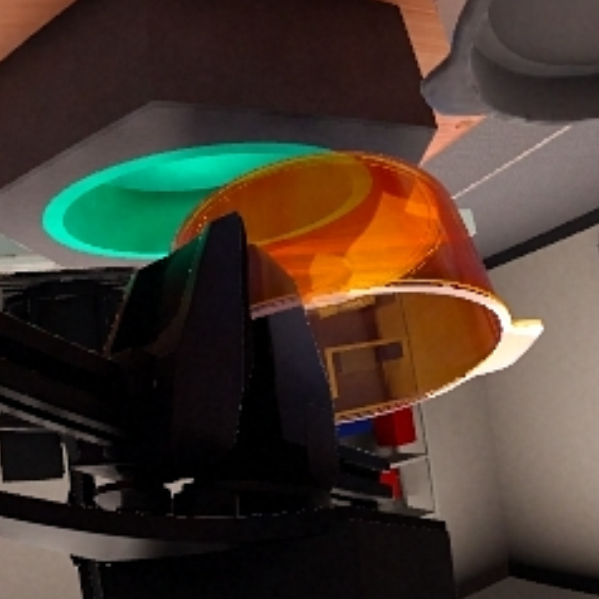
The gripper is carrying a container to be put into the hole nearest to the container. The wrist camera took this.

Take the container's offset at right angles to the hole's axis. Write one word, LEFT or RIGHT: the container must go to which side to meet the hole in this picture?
LEFT
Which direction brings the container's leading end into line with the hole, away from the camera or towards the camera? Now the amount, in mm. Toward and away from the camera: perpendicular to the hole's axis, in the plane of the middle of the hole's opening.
Hard to tell from this view: somewhere between 0.0 mm and 10.0 mm away. A closer look or another angle would help.
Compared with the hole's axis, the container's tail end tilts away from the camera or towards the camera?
towards
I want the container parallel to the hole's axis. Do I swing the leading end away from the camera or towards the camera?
towards
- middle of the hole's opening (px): (209, 214)
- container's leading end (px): (314, 243)
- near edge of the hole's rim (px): (185, 159)
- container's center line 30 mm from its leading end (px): (333, 343)
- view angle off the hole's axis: 72.4 degrees
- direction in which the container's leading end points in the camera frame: [-0.08, -0.80, 0.59]
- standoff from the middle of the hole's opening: 13.8 mm
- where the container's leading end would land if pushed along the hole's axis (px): (305, 195)
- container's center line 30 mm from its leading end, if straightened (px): (333, 352)
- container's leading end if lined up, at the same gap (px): (216, 261)
